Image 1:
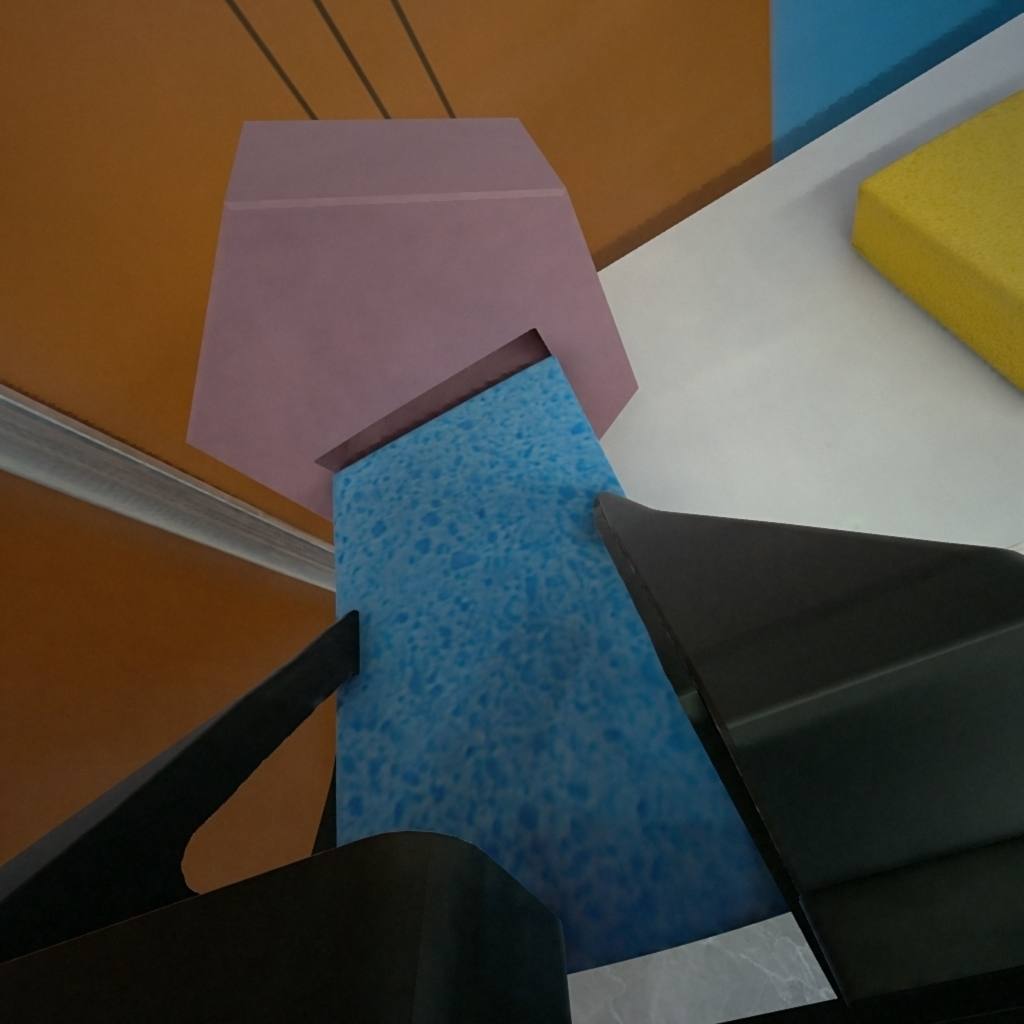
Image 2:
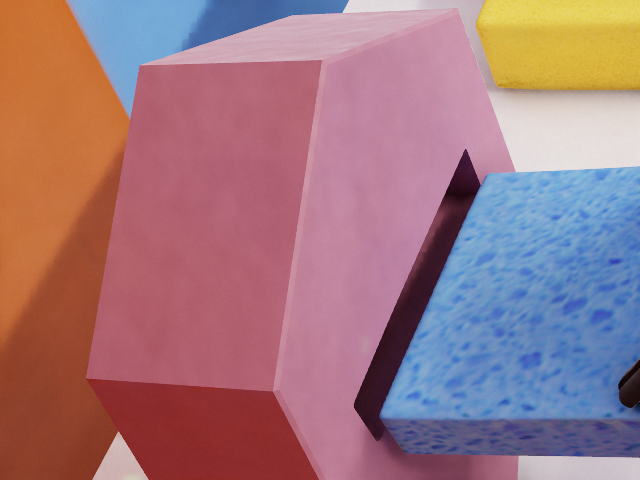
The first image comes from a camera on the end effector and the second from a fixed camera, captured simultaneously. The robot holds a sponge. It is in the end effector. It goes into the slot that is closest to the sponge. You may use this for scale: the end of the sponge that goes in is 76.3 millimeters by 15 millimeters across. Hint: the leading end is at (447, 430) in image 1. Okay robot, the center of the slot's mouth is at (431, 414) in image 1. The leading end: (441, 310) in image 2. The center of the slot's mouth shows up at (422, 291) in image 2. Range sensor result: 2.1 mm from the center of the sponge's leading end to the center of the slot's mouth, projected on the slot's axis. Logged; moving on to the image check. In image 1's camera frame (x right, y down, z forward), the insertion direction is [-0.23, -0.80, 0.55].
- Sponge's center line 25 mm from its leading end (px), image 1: (461, 492)
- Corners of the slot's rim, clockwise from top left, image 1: (312, 459), (536, 325), (558, 365), (349, 483)
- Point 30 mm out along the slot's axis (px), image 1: (446, 494)
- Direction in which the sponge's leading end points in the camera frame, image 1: [-0.23, -0.77, 0.60]
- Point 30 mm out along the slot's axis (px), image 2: (551, 296)
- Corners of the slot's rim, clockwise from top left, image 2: (466, 145), (484, 195), (376, 449), (352, 400)
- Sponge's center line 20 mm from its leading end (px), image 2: (525, 308)
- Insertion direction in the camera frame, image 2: [-0.88, -0.02, 0.48]
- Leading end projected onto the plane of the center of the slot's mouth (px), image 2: (433, 309)
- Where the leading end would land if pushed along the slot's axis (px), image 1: (446, 425)
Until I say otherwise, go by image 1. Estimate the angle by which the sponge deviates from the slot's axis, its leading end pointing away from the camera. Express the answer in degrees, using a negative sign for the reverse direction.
+3.3
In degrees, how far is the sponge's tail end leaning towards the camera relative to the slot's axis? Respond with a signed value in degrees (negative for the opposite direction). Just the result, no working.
+3.3
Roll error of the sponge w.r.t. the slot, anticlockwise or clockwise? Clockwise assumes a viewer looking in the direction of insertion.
Clockwise
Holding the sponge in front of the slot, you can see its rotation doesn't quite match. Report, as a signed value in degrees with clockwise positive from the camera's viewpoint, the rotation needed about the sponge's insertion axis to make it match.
-2.4 degrees
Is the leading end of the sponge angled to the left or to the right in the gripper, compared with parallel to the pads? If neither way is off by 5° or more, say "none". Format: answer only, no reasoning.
none
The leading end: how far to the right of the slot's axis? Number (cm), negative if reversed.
+0.37
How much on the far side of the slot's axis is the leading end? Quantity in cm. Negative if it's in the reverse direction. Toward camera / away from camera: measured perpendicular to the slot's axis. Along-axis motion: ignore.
+0.57
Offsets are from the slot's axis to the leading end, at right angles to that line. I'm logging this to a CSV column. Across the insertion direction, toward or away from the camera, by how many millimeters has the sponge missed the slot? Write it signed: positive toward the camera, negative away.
-5.7
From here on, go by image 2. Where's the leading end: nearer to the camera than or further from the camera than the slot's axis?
Further
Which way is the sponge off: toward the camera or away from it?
Away from the camera, 5.6 mm.
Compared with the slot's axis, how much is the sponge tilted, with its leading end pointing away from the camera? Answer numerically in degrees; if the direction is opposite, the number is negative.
+1.2
